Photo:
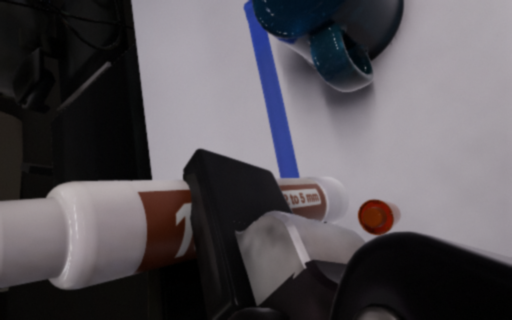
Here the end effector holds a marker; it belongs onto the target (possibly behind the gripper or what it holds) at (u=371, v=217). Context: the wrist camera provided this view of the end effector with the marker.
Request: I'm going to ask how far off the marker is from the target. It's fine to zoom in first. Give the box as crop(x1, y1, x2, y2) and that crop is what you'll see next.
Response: crop(260, 130, 420, 290)
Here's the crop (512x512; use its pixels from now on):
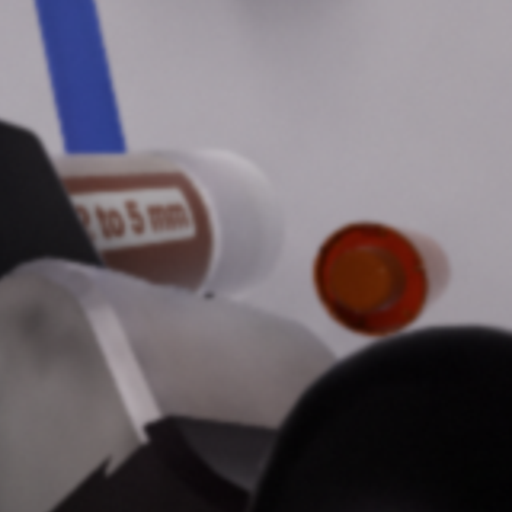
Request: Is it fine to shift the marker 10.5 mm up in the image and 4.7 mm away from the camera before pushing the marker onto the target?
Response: No. That move goes the wrong way. Shift the marker 10.5 mm down in the image and 4.7 mm away from the camera. Then slide it straight on.
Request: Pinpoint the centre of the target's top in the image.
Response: x=357, y=281
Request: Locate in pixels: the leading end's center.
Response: x=214, y=225
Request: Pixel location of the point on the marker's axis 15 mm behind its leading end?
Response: x=148, y=233
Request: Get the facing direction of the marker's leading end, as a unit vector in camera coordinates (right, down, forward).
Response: [0.64, 0.04, 0.77]
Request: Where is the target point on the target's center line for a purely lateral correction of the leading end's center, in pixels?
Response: x=196, y=319
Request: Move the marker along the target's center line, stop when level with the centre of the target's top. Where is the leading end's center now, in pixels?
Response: x=371, y=212
